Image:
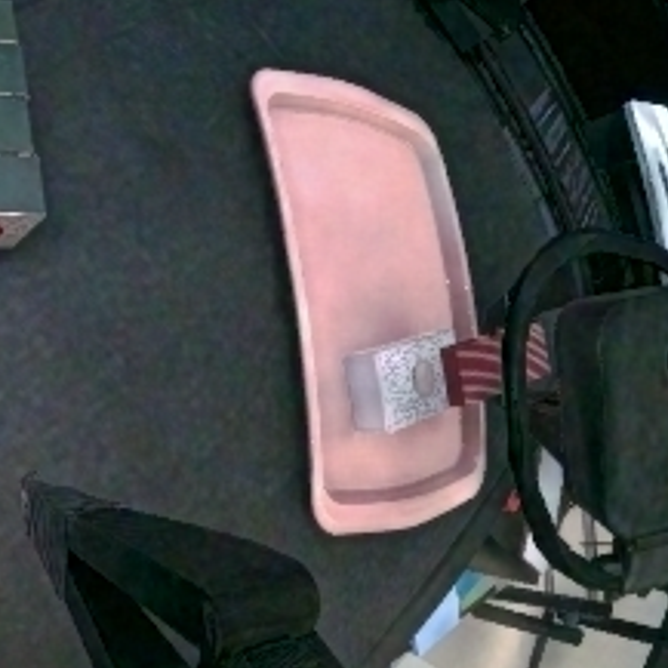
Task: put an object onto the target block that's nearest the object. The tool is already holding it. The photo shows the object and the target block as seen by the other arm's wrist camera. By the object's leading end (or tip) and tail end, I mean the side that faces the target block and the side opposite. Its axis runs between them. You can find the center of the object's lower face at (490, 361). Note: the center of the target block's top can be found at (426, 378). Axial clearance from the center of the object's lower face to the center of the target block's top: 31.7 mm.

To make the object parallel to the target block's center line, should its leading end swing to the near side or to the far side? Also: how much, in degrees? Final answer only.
7 deg to the near side
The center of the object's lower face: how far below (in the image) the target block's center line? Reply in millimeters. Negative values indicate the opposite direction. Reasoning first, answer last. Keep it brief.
Leading end at (490, 361), target block at (426, 378)
Gap along the axis ≈ 31.7 mm
Pushed straight on, it lands at (440, 366)
Its miss has a component of 10.5 px toward the top of the picture
Scale that way ≈ 2.14 px/mm
Offset = 10.5 / 2.14 = 4.9 mm
Answer: -4.9
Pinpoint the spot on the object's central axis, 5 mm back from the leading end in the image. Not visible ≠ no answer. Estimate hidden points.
(498, 361)
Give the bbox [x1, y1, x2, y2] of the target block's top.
[375, 328, 467, 435]
